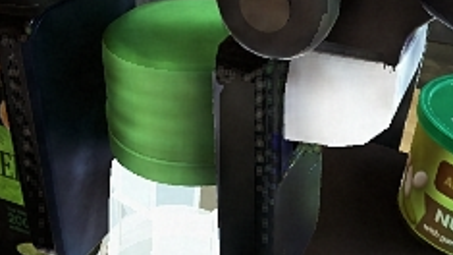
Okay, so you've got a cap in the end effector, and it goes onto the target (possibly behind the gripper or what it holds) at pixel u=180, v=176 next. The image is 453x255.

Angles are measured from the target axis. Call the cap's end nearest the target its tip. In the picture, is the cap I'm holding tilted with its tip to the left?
No

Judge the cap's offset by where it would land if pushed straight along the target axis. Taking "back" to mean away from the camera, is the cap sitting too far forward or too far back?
too far back

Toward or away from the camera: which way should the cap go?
Toward the camera

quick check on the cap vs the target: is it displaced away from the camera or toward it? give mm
away from the camera, 5.2 mm

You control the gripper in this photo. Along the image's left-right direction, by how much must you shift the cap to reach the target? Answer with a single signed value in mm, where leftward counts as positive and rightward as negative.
+2.4 mm

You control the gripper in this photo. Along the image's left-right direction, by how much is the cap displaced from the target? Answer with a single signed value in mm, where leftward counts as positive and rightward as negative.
-2.4 mm

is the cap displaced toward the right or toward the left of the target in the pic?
toward the right
